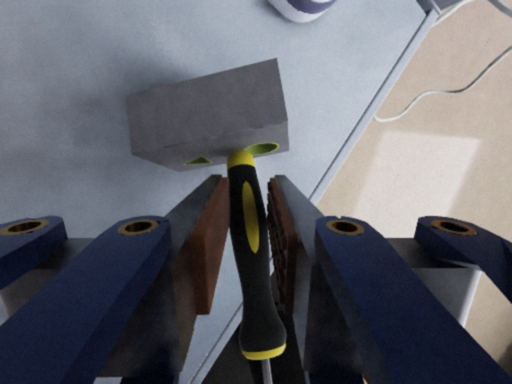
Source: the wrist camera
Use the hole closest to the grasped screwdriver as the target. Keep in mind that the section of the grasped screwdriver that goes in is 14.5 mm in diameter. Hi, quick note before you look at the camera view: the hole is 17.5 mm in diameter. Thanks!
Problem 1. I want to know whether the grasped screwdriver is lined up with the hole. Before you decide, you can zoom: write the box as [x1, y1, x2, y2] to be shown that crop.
[180, 130, 310, 260]
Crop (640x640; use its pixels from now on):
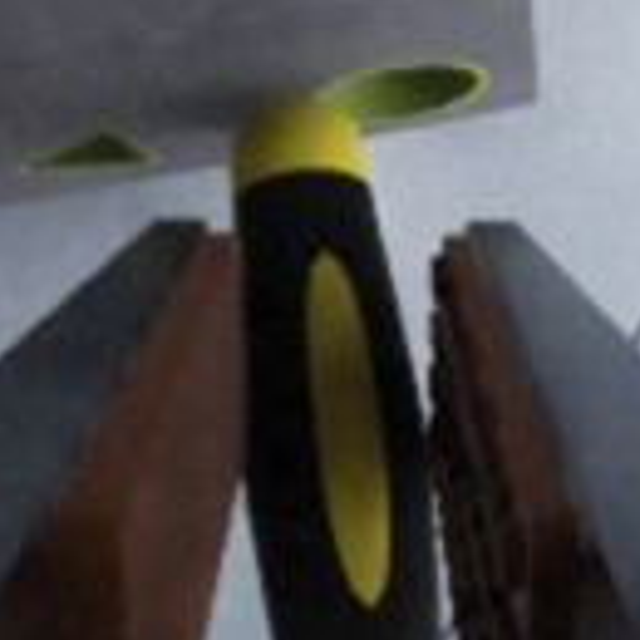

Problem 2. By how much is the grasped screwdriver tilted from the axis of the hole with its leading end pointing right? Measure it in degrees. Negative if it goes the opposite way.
1

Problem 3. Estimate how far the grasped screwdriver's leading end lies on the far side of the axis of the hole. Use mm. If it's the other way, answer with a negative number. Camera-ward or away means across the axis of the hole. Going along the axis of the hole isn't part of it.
-4

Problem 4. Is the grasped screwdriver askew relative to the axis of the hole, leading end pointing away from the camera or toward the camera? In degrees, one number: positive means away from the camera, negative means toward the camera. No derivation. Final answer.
14

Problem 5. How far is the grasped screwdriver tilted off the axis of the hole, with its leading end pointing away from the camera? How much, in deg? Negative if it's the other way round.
14
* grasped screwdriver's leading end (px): (292, 117)
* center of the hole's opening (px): (395, 95)
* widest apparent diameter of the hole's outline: 171 px
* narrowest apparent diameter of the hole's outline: 49 px
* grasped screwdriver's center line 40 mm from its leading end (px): (342, 515)
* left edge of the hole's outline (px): (311, 108)
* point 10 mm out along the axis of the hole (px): (410, 189)
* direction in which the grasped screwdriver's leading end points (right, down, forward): [-0.13, -0.93, 0.35]
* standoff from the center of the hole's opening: 2 mm
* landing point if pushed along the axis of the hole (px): (289, 101)
